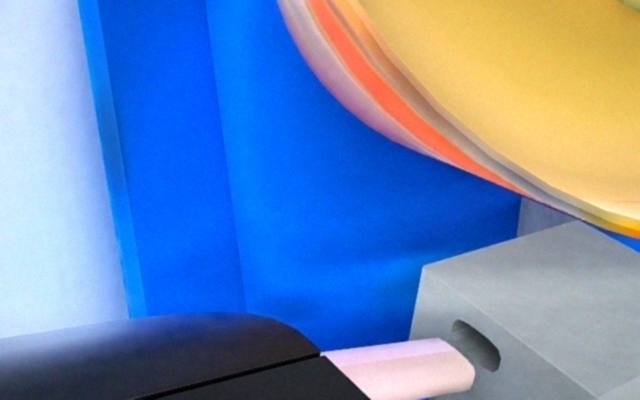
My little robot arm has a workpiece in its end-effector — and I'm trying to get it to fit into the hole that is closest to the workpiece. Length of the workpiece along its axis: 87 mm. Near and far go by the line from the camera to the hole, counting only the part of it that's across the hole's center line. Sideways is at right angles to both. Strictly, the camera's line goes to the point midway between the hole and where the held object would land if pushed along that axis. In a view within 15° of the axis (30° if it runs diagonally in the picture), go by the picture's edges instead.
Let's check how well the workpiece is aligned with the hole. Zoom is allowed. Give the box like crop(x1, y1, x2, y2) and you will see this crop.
crop(250, 100, 550, 400)
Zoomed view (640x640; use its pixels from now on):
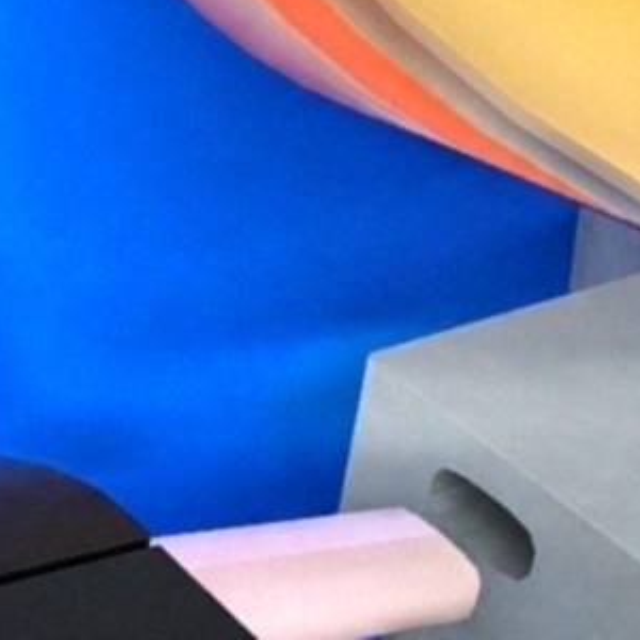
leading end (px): [444, 560]
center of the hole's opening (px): [480, 523]
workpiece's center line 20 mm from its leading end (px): [252, 589]
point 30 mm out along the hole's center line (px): [210, 631]
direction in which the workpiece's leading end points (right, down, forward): [0.85, 0.01, 0.52]
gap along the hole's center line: 7.8 mm
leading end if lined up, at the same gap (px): [416, 548]
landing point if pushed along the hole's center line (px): [509, 533]
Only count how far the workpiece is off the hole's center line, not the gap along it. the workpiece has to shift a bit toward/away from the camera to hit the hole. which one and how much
away, 2.9 mm
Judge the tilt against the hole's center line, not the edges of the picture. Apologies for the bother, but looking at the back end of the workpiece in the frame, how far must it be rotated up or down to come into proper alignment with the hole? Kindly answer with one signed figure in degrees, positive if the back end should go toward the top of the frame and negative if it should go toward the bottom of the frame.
-10°
